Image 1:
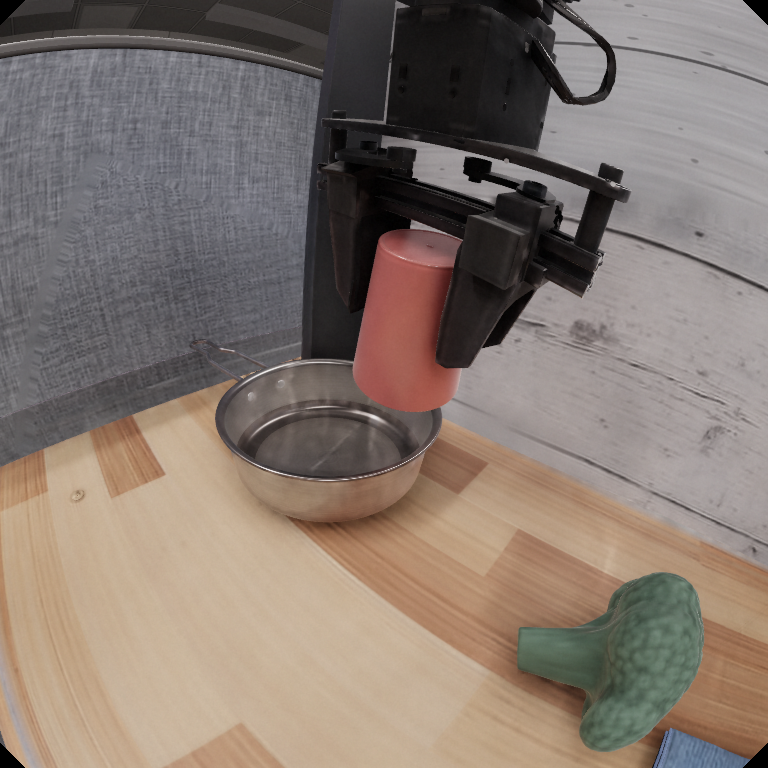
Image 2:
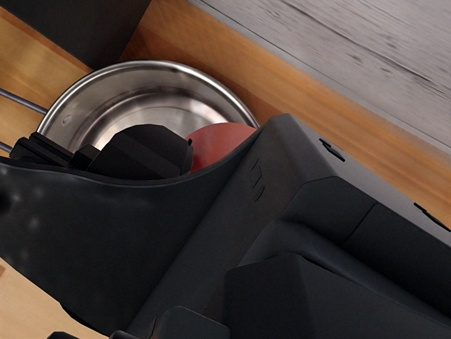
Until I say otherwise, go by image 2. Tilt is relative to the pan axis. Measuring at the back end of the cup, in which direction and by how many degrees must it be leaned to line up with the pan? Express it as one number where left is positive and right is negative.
+4°
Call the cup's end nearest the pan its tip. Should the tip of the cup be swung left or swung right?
It should be swung right.
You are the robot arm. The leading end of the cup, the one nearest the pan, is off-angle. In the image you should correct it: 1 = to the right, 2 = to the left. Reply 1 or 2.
1
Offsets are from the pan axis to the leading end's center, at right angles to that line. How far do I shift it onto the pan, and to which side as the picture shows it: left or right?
31 mm to the left
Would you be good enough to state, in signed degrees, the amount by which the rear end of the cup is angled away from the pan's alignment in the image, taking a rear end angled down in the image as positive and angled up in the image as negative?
+15°
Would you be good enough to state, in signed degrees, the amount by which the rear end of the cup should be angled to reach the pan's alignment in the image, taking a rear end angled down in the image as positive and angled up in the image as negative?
-15°
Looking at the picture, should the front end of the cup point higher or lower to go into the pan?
lower
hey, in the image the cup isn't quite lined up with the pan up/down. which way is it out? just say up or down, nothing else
up
